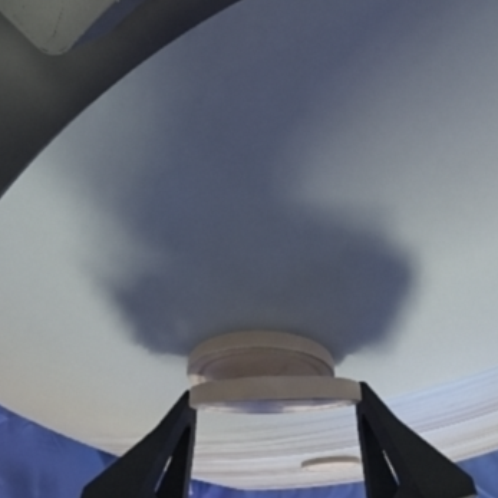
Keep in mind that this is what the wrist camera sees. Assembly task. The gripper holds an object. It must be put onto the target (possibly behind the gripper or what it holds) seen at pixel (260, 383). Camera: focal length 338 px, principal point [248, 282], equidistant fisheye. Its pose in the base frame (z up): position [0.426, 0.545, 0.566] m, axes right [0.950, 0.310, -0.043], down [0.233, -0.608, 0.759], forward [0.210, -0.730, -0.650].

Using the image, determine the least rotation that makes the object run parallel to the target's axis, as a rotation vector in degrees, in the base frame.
[-13, -7, 0]
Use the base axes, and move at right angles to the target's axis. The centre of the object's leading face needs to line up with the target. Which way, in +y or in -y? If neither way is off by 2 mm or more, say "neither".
-y
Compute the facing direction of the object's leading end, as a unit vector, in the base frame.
[-0.12, 0.23, -0.97]
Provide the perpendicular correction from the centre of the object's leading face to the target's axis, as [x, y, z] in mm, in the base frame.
[-0.4, -19.6, 0.0]
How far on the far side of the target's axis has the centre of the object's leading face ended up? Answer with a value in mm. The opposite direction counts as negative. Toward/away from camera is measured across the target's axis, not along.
-18.2
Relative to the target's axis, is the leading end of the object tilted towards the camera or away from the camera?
Towards
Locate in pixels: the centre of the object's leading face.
[274, 390]
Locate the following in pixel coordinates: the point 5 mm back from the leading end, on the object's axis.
[275, 400]
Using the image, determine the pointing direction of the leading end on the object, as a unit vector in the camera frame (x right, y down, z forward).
[0.00, -0.90, 0.44]
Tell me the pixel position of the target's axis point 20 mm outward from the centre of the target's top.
[259, 418]
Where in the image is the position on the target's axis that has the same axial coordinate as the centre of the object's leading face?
[259, 403]
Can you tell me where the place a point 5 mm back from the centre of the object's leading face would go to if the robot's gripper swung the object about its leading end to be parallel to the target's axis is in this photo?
[274, 400]
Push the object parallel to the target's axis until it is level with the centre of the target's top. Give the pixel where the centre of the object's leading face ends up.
[275, 368]
